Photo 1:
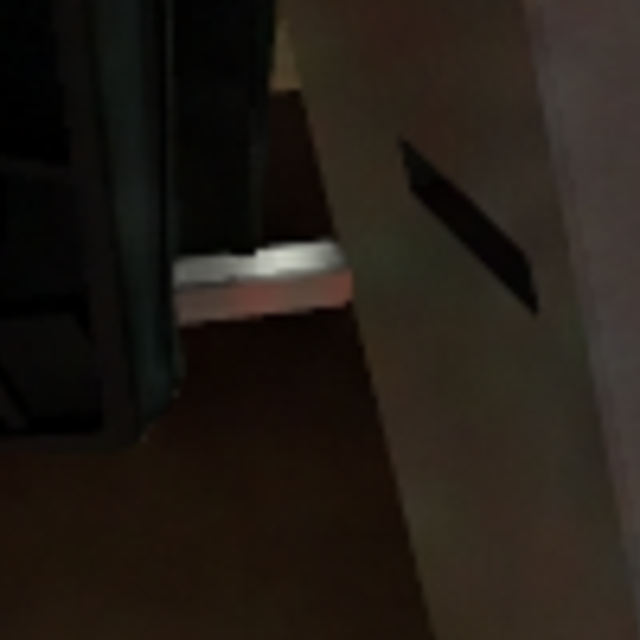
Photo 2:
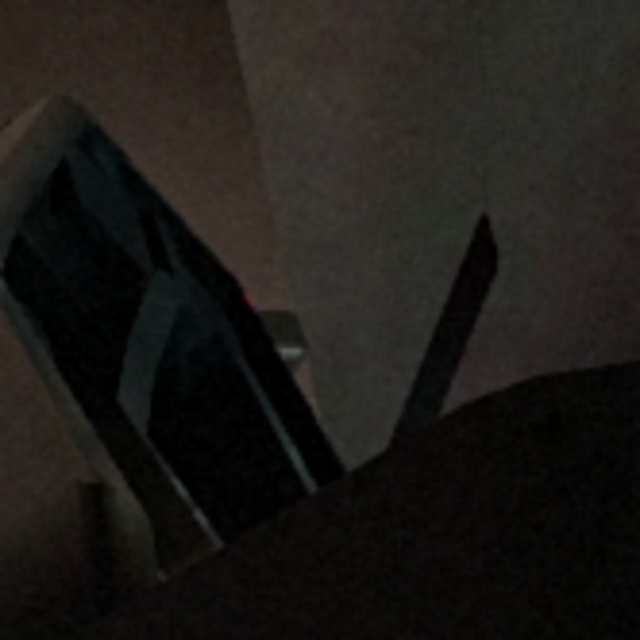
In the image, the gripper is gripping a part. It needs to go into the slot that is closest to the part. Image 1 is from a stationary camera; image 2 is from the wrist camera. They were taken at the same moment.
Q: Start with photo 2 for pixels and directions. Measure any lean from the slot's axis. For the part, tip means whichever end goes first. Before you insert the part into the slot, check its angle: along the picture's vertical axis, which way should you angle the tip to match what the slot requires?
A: Down
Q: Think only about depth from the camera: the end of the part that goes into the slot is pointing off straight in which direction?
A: Away from the camera
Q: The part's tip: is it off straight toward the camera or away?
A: Away, by 13°.
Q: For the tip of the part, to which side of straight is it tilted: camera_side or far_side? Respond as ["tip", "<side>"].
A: ["tip", "far_side"]
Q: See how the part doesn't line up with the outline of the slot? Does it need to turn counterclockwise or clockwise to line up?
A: counterclockwise
